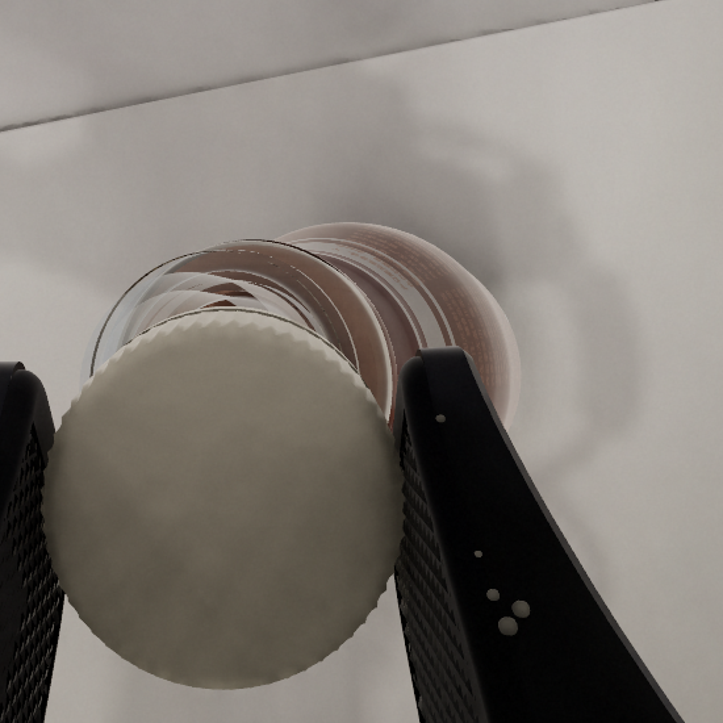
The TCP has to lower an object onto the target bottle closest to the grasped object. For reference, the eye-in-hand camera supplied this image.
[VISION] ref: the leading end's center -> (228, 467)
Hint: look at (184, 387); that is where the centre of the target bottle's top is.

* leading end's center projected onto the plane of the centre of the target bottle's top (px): (254, 459)
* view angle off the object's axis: 12°
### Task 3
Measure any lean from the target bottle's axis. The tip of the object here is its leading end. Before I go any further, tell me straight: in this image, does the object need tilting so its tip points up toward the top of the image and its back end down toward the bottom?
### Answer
No
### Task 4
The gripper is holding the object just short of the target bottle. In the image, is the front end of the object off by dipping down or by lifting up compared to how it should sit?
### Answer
up
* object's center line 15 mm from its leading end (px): (222, 505)
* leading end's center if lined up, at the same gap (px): (153, 389)
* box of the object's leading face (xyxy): [68, 306, 390, 631]
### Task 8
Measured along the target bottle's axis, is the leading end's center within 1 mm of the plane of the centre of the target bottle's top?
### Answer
no
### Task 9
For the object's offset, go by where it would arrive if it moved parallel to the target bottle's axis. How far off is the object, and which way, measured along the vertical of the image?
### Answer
8.8 mm toward the bottom
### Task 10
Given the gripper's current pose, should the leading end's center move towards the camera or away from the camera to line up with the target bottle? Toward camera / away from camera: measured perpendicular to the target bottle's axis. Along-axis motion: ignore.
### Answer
away
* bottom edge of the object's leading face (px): (258, 629)
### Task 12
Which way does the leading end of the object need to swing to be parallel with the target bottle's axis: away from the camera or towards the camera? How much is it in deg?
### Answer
towards, 14°
